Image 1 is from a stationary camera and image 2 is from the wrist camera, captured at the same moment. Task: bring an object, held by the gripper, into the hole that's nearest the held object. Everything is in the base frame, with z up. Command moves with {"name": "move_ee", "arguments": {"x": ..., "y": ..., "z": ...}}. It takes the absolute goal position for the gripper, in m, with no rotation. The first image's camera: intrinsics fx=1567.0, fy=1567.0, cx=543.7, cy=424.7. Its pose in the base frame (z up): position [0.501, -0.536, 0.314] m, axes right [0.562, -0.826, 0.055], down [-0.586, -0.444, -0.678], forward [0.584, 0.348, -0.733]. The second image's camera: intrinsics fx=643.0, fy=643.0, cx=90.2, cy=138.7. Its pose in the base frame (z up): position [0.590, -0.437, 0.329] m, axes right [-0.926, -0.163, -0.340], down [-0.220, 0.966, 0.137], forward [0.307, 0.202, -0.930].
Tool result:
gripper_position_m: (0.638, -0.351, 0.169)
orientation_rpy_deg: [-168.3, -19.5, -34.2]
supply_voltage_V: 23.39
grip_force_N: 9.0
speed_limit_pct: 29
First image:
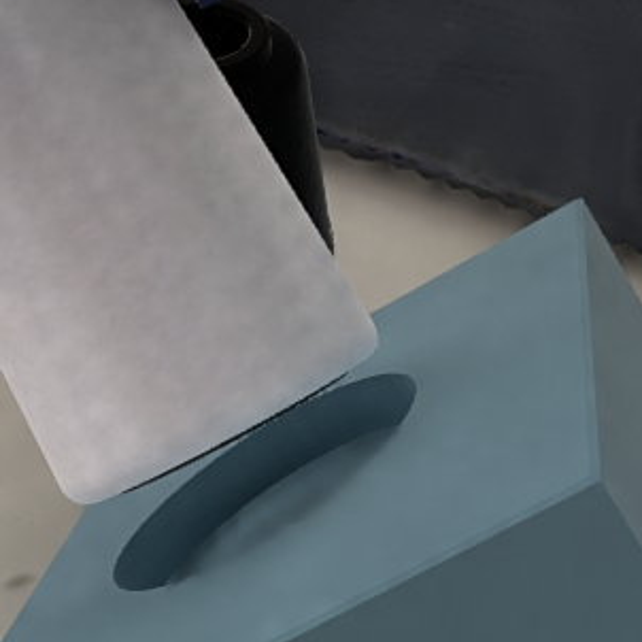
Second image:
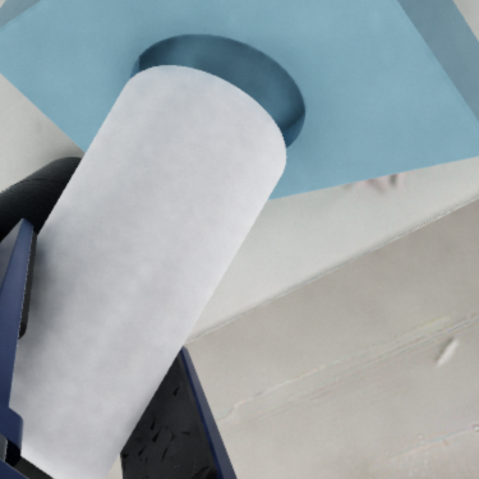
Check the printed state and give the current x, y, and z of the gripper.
(0.638, -0.351, 0.169)
